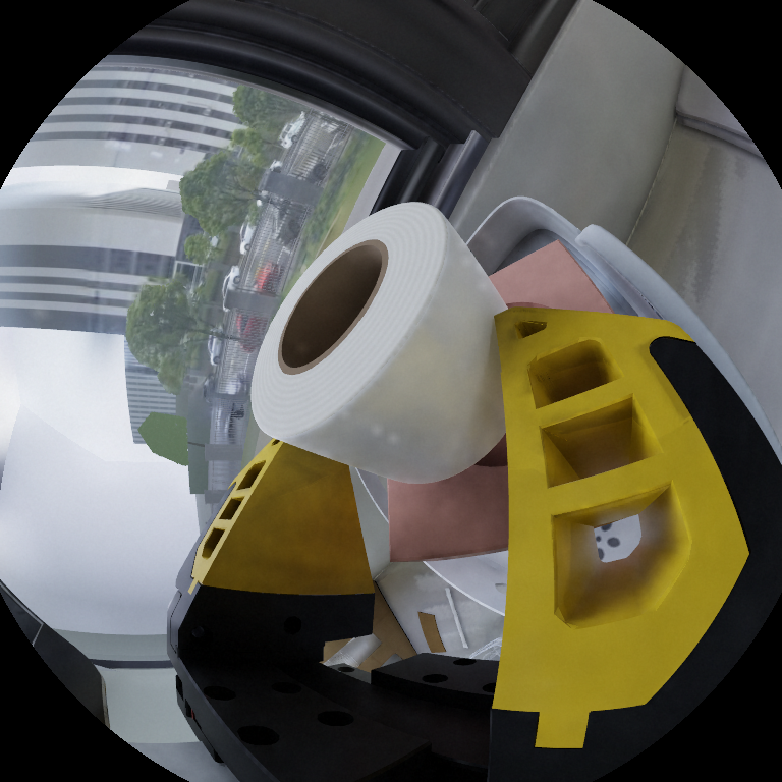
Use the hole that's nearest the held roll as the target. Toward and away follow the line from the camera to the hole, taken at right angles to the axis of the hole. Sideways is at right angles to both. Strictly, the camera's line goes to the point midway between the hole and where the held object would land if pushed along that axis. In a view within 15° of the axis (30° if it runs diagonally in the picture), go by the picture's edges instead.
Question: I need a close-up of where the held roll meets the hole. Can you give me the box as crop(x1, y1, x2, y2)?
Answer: crop(190, 220, 650, 680)
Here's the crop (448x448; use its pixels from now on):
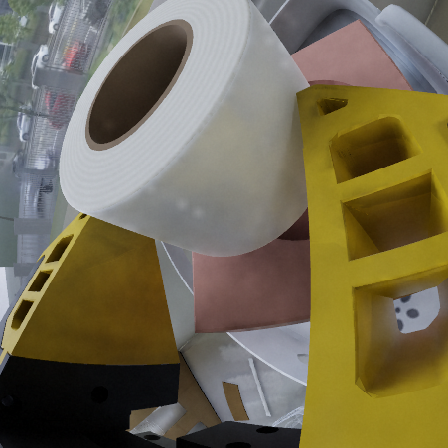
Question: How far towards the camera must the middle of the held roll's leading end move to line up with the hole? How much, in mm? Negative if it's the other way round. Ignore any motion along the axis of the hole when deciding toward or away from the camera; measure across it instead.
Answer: 3.0
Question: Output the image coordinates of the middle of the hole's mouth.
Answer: (301, 151)
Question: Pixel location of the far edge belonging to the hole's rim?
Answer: (255, 111)
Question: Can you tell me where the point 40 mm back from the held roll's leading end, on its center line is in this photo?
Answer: (138, 84)
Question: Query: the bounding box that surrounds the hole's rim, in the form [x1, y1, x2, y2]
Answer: [228, 80, 390, 240]
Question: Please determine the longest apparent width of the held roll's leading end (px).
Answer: 198 px
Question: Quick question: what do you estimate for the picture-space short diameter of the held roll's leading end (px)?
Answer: 148 px
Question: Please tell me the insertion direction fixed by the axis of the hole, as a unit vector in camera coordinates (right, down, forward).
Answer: [0.64, 0.41, 0.65]
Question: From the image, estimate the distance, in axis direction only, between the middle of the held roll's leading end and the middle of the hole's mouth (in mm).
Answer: 20.8 mm
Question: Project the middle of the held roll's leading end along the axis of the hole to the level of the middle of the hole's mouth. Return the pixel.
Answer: (263, 181)
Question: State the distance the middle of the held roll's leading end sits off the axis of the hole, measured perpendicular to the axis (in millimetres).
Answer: 17.9 mm
